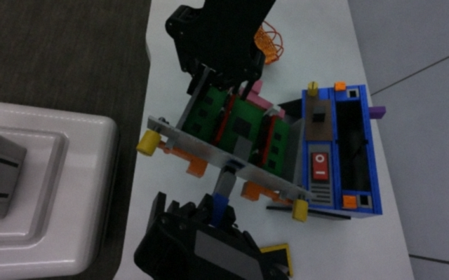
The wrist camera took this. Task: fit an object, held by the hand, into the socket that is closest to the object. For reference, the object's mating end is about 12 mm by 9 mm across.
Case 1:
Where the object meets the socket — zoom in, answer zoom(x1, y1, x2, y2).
zoom(180, 130, 280, 230)
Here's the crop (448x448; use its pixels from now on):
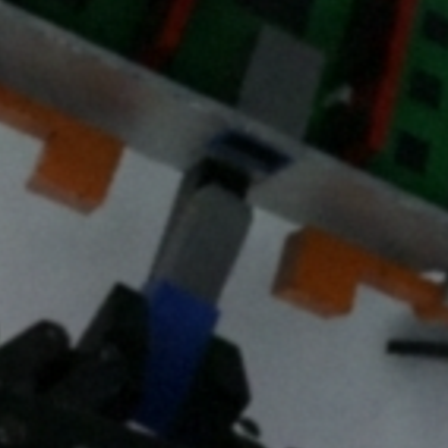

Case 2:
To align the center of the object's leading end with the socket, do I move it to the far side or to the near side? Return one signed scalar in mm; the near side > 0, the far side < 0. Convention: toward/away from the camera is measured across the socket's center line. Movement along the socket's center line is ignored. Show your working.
Leading end at (227, 196), socket at (250, 153)
Gap along the axis ≈ 12.2 mm
Pushed straight in, it lands at (243, 146)
Its miss has a component of 3.8 px to the near side
Scale that way ≈ 1.82 px/mm
Offset = 3.8 / 1.82 = 2.1 mm
Final answer: -2.1

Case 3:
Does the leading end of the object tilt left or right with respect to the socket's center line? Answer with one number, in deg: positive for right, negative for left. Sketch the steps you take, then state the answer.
Leading end at (227, 196)
30 mm back along its center line: (167, 328)
If it were straight, that would be at (183, 333)
The difference has a component of 17.2 px left
At about 5.07 px/mm, that's 17.2 / 5.07 = 3.4 mm
Its rear end leans asin(3.4 / 30) = 7° that way, so its leading end points right
Final answer: 7

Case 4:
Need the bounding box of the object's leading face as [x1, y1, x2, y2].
[198, 181, 256, 211]

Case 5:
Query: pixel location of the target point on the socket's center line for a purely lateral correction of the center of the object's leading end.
(235, 202)
